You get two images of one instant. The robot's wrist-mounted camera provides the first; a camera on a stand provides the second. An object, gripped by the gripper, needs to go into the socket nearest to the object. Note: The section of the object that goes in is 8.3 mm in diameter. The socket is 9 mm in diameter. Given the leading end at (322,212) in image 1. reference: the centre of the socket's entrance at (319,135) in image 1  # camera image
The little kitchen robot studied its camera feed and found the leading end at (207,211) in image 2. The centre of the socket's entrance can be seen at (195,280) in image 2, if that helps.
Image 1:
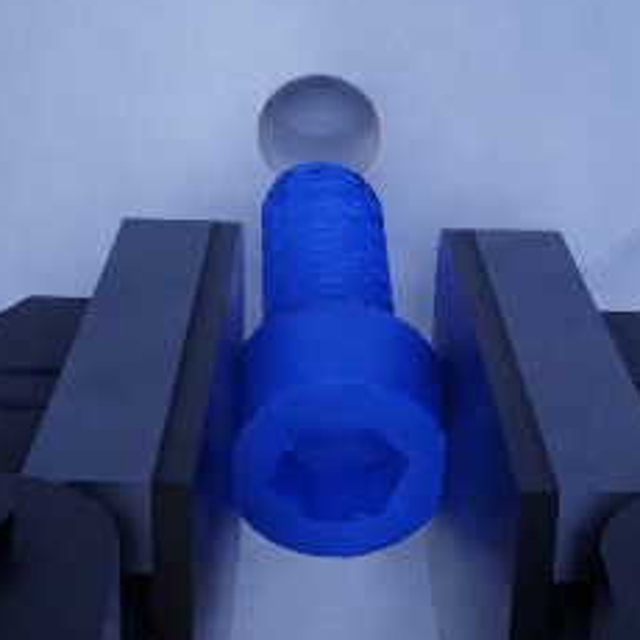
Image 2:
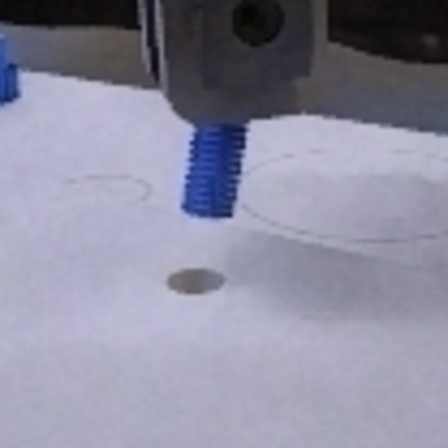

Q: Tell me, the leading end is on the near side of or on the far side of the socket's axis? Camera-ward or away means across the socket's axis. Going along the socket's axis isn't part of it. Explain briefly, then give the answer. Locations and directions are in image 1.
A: Image 1: leading end at (322,212), socket at (319,135)
Image 2: leading end at (207,211), socket at (195,280)
Let g be the gap along the axis, d the offset away from image 1's camera, and s the offset to the right in image 1
s ≈ 0.4 mm
In image 1 it looks 5.3 mm out along the axis: 0.3 g + 0.95 d = 5.3
In image 2 it looks 10.3 mm out along the axis: 0.9 g + 0.07 d + 0.43 s = 10.3
Solving: g = 11.1 mm, d = 2.1 mm
=> Far side
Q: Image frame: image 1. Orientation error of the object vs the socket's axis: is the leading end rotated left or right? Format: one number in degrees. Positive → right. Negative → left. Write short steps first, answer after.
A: Leading end at (322,212)
20 mm back along its center line: (335,384)
If it were straight, that would be at (319,330)
The difference has a component of 17.3 px right
At about 16.91 px/mm, that's 17.3 / 16.91 = 1.0 mm
Its back end leans asin(1.0 / 20) = 3° that way, so its leading end points left
=> -3
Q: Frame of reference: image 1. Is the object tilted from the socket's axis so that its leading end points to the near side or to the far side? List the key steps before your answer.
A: Leading end at (322,212)
20 mm back along its center line: (335,384)
If it were straight, that would be at (319,330)
The difference has a component of 56.3 px to the far side
At about 15.29 px/mm, that's 56.3 / 15.29 = 3.7 mm
Its back end leans asin(3.7 / 20) = 11° that way, so its leading end points to the near side
=> Near side
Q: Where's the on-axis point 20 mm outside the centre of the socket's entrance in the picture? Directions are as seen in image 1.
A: (316,230)
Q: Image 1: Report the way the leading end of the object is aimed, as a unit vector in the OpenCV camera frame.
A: [-0.09, -0.58, 0.81]
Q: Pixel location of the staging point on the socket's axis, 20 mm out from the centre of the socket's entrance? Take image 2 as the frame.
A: (192,156)
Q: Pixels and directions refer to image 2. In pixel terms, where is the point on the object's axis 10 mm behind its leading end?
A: (217,147)
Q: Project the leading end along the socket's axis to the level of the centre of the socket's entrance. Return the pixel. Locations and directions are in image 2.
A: (208,278)
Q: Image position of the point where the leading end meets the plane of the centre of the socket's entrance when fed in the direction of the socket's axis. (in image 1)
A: (323,161)
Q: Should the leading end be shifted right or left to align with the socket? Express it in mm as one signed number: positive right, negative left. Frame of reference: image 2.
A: -2.0
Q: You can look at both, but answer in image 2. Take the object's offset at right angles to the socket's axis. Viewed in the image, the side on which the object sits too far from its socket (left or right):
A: Right
